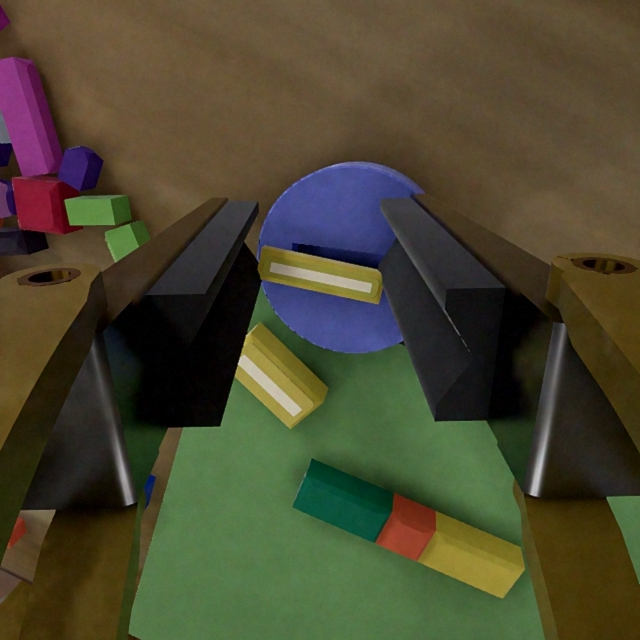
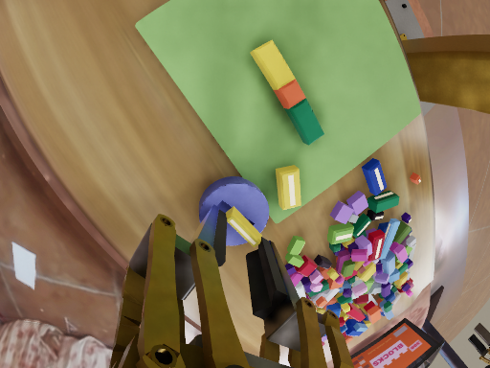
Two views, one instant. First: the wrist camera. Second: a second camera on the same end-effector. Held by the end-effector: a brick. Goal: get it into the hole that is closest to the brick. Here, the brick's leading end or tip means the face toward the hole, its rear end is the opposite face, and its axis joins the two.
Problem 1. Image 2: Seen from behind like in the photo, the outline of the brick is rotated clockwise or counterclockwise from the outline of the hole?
clockwise
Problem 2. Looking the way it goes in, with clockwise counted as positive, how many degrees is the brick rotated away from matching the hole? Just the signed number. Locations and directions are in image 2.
+6
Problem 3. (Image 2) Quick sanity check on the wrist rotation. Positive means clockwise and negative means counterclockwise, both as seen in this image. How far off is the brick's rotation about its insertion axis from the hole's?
6°
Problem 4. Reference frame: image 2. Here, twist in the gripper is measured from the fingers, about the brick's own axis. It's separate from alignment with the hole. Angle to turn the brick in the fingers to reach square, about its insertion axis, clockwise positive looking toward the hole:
-13°
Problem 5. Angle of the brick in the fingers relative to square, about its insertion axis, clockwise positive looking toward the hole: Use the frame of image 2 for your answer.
+13°
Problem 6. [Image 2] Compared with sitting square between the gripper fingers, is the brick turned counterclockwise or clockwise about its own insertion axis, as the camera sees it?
Clockwise
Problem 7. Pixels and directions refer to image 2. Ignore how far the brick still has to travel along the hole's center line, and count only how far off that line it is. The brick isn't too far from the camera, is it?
Yes, it is.
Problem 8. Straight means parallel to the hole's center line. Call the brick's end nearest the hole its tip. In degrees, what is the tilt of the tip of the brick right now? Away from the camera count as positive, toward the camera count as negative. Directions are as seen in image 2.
+5°
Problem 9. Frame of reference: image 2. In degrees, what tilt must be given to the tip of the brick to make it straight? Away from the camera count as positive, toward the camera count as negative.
-5°
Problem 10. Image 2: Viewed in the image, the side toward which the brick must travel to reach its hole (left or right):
Left
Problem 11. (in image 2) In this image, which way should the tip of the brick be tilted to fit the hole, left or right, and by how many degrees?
Left, 15 degrees
